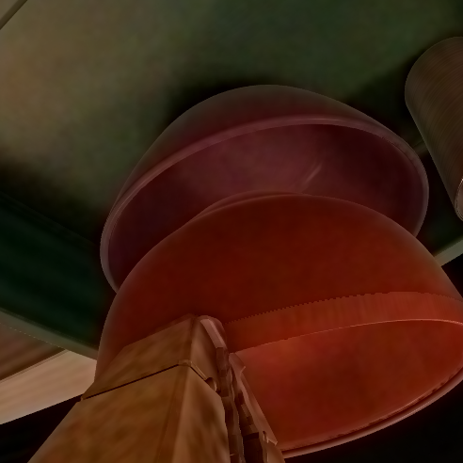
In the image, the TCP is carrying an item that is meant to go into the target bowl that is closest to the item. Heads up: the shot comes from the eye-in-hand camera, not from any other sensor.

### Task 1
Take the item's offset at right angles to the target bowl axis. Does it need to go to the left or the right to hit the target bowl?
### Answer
right
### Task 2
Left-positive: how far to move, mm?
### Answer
-6 mm
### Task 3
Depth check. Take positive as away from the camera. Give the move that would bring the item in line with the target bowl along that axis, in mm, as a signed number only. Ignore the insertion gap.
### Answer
+16
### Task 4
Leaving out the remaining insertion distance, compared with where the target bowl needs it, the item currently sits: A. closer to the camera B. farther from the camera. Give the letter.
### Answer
A
